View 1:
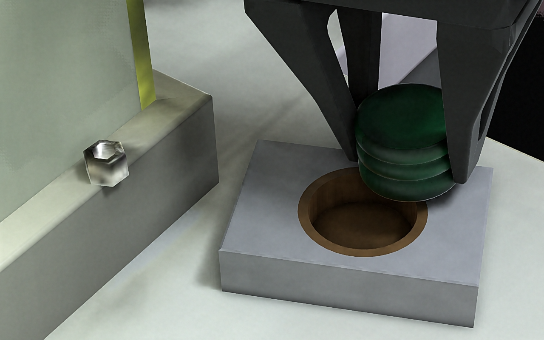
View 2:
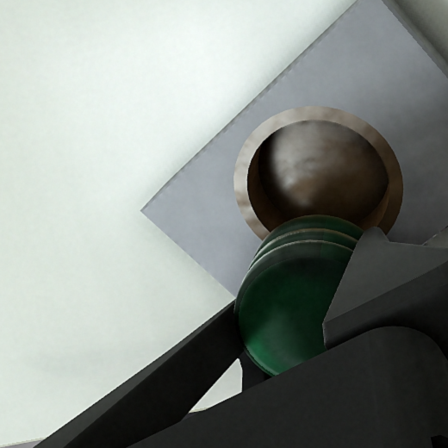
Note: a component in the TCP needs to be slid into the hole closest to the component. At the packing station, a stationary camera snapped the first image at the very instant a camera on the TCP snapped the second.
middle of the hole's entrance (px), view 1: [362, 210]
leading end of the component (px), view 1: [411, 166]
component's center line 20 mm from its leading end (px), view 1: [408, 120]
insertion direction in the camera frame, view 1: [0.03, 0.74, 0.67]
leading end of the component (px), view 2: [319, 276]
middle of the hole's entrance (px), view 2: [317, 189]
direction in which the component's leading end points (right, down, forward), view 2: [0.05, -0.34, 0.94]
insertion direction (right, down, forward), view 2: [0.09, -0.41, 0.91]
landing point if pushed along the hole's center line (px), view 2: [323, 262]
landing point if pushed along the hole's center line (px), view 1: [410, 182]
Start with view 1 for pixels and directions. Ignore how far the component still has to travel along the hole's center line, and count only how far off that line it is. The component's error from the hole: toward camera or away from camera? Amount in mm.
Away from camera, 15 mm.
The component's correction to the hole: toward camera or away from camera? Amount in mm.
Toward camera, 15 mm.
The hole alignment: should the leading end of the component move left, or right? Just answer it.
left
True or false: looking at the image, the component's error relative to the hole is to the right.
True
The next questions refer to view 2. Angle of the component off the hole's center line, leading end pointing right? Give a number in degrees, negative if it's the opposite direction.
-1
